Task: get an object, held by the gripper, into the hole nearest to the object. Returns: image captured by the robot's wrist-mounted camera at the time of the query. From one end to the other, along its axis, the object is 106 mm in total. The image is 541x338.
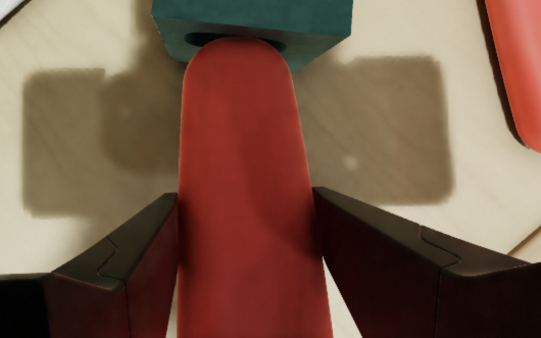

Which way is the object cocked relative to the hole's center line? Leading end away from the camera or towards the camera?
Away
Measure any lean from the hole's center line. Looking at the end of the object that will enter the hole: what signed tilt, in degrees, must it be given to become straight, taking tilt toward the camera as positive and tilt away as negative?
7°
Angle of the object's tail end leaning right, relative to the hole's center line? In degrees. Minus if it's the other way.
9
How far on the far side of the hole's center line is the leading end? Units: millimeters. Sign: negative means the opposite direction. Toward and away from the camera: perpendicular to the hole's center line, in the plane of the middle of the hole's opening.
-7.5
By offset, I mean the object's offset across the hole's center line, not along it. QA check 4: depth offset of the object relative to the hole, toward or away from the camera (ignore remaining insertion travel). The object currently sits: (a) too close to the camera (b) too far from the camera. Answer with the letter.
a
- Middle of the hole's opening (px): (234, 43)
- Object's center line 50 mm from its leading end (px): (244, 198)
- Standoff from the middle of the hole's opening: 1.1 mm
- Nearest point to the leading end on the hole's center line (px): (234, 47)
